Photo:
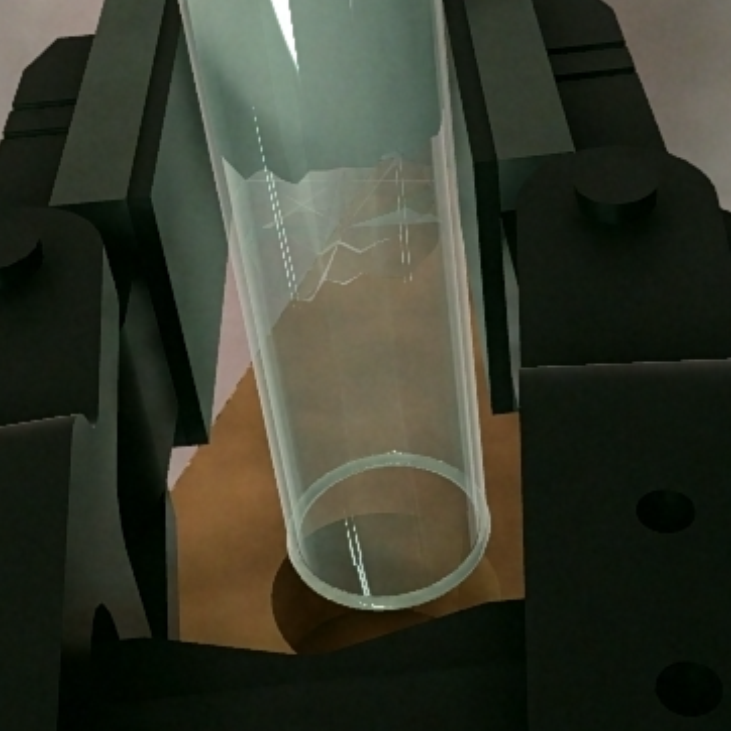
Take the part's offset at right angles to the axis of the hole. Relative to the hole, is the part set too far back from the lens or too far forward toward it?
Too far back from the lens, 2 mm.
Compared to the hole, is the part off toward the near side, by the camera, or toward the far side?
Toward the far side, 2 mm.
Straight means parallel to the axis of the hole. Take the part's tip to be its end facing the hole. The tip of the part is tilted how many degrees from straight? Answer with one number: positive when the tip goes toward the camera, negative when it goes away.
-2°
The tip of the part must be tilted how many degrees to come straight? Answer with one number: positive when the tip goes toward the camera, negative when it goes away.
+2°
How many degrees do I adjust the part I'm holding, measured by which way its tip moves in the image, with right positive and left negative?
-6°
